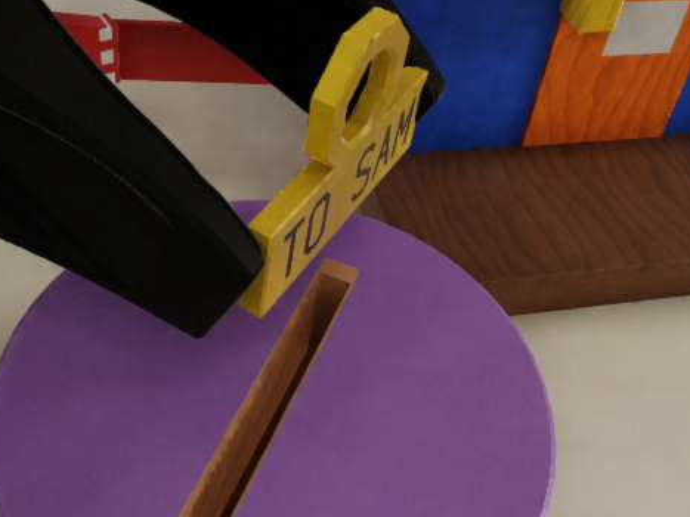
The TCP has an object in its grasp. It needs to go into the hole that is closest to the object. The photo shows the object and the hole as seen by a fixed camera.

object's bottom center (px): (333, 218)
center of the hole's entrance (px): (277, 384)
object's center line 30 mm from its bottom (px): (363, 66)
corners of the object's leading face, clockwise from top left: (390, 138), (410, 147), (260, 320), (237, 307)
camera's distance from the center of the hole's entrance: 14.6 cm
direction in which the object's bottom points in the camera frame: [-0.12, 0.76, 0.64]
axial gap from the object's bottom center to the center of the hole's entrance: 19.9 mm
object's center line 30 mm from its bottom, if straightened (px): (356, 64)
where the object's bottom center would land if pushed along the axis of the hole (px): (322, 299)
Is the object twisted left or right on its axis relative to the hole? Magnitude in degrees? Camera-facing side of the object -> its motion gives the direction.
left, 8 degrees
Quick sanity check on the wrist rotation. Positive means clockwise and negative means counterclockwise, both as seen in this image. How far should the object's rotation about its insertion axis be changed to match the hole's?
-8°
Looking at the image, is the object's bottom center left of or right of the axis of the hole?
right
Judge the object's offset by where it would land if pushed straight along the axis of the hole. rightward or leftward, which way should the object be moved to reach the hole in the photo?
leftward
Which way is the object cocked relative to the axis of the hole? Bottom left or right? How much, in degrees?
left, 2 degrees
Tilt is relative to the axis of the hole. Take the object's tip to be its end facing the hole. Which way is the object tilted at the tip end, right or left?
Left
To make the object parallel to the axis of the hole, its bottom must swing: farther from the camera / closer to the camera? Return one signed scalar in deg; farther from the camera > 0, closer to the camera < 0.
-1
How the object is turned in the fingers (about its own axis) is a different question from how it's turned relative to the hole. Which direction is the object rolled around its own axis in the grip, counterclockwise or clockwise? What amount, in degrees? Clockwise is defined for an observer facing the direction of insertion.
0 degrees
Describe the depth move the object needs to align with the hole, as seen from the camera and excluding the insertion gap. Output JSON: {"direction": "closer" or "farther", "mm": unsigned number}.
{"direction": "closer", "mm": 19.4}
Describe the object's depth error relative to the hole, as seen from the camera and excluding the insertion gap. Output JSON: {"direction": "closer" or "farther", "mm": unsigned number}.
{"direction": "farther", "mm": 19.4}
